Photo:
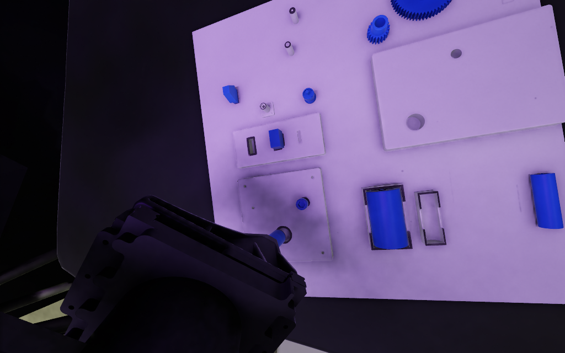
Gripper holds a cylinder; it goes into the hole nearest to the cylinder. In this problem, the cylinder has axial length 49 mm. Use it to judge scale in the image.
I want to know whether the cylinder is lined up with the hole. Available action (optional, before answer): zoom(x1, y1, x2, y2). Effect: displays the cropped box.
zoom(230, 180, 330, 280)
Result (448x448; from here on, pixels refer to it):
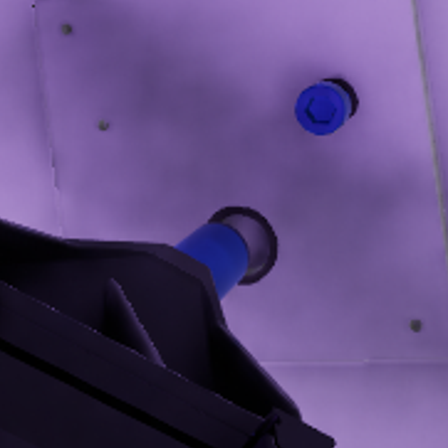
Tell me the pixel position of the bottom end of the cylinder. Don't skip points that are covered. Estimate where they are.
[218, 254]
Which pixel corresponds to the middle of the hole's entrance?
[240, 245]
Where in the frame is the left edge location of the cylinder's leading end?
[187, 251]
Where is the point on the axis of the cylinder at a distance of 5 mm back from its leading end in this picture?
[212, 260]
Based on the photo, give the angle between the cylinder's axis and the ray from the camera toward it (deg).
25.0
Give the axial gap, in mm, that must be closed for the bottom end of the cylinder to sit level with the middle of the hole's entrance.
32.9 mm
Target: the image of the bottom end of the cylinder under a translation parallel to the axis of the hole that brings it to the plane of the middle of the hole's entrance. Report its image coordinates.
[255, 221]
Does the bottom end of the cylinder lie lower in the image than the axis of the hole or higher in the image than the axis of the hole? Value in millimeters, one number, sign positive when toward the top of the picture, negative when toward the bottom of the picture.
7.1
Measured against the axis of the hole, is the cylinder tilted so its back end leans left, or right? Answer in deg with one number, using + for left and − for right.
1.0
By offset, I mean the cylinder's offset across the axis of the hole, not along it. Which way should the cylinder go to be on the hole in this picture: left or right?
left
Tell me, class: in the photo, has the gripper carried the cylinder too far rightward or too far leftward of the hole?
It has carried it too far rightward.
